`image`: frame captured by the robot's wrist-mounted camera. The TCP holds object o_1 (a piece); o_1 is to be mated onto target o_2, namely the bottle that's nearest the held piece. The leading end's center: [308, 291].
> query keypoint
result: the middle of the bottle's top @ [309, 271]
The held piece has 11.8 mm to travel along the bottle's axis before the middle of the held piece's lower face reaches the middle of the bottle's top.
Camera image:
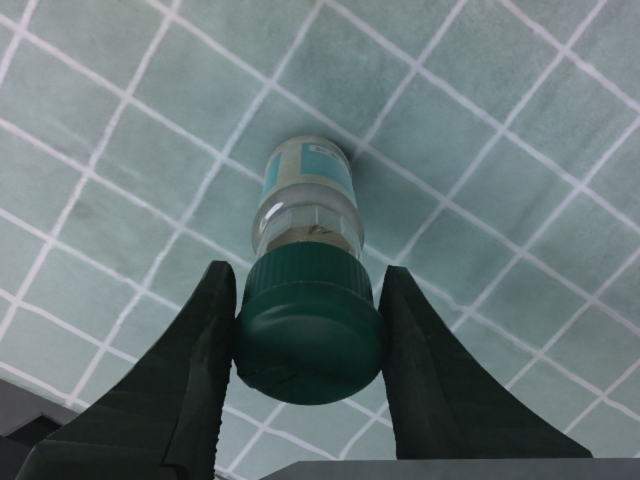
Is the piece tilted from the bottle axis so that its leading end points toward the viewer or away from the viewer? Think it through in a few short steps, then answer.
Leading end at [308, 291]
20 mm back along its center line: [306, 347]
If it were straight, that would be at [308, 332]
The difference has a component of 16.3 px away from the viewer
At about 3.66 px/mm, that's 16.3 / 3.66 = 4.5 mm
Its rear end leans asin(4.5 / 20) = 13° that way, so its leading end points toward the viewer
=> toward
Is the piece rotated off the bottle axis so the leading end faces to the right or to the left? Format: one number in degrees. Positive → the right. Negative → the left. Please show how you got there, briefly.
Leading end at [308, 291]
20 mm back along its center line: [306, 347]
If it were straight, that would be at [308, 332]
The difference has a component of 1.7 px to the left
At about 4.29 px/mm, that's 1.7 / 4.29 = 0.4 mm
Its rear end leans asin(0.4 / 20) = 1° that way, so its leading end points to the right
=> +1
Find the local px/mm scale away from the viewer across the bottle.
3.2
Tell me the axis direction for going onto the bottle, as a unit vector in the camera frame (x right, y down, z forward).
[-0.02, -0.39, 0.92]
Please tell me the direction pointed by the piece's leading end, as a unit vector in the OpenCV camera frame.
[0.00, -0.58, 0.81]
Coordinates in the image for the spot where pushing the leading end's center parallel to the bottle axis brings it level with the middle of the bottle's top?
[308, 271]
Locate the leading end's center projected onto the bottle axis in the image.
[309, 291]
